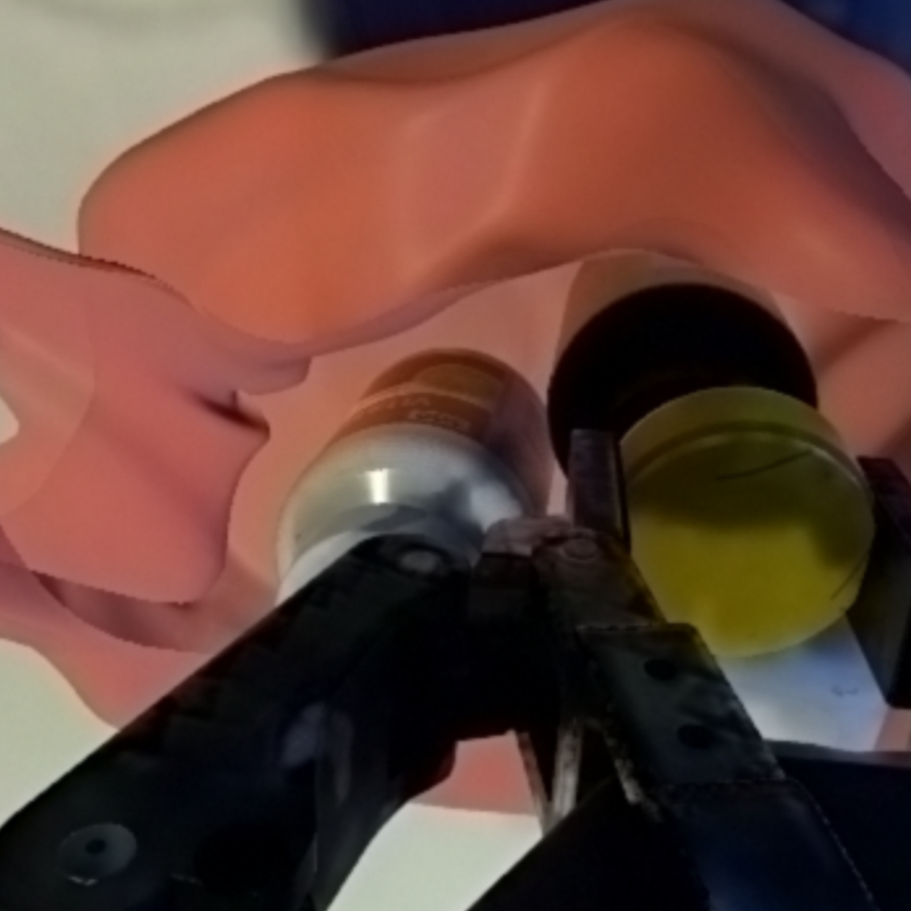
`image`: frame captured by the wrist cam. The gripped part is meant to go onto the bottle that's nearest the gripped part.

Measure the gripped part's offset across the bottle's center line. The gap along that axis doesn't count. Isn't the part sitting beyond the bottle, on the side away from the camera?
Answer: Yes
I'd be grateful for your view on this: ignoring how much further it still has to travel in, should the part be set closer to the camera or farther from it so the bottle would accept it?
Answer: closer
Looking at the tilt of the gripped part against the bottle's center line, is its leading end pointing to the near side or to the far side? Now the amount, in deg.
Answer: near side, 11°
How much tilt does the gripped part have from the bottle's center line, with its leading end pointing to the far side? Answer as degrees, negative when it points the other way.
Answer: -11
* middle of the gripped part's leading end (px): [728, 498]
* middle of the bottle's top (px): [689, 471]
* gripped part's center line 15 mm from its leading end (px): [741, 558]
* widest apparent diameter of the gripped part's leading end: 259 px
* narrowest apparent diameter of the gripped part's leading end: 210 px
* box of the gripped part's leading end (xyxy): [600, 386, 857, 598]
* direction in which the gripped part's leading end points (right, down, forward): [0.03, -0.48, 0.88]
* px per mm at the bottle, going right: 6.3
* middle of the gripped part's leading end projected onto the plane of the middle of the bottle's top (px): [725, 486]
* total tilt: 11°
